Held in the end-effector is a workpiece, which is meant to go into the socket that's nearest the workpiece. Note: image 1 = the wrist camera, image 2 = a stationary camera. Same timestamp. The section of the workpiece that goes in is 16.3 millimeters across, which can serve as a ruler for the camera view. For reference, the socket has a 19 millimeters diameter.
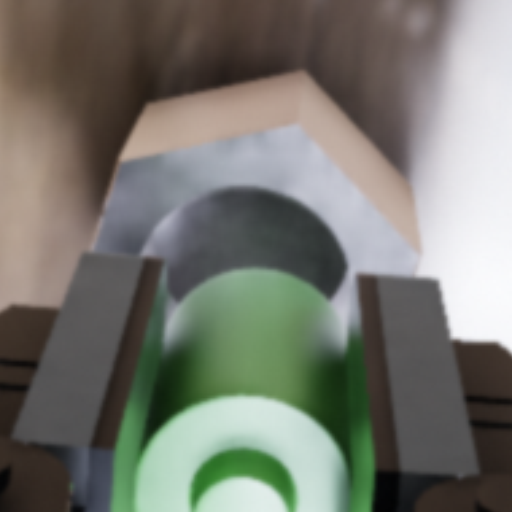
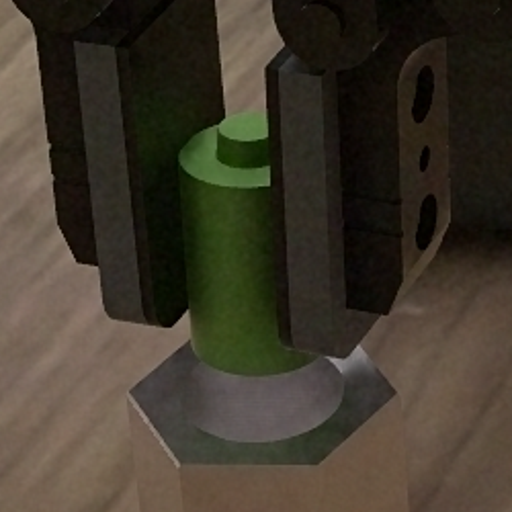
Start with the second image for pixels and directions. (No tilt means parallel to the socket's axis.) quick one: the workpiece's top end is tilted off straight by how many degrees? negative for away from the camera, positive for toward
-5°
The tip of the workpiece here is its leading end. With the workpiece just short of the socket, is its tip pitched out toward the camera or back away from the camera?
Out toward the camera
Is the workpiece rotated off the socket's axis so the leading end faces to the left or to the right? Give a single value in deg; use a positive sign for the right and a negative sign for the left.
-2
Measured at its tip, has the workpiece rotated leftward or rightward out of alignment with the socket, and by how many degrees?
Leftward, 2°
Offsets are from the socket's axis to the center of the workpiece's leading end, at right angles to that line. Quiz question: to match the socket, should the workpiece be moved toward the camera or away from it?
Toward it
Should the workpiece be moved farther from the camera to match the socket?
No
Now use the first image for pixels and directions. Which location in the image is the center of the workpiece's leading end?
[256, 355]
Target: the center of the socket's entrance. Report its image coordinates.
[243, 292]
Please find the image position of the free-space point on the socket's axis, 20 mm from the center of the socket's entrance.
[229, 368]
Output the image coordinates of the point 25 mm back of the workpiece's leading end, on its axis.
[243, 501]
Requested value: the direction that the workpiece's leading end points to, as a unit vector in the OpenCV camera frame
[0.03, -0.22, 0.98]
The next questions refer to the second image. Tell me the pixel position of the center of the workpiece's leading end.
[261, 341]
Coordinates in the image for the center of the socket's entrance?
[262, 392]
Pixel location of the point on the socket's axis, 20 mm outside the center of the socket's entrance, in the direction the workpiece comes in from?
[248, 249]
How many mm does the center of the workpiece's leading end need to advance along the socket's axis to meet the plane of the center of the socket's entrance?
3.9 mm
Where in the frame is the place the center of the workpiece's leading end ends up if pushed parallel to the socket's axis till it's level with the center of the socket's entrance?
[263, 368]
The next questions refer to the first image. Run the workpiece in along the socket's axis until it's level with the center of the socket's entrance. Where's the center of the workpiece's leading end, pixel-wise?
[258, 341]
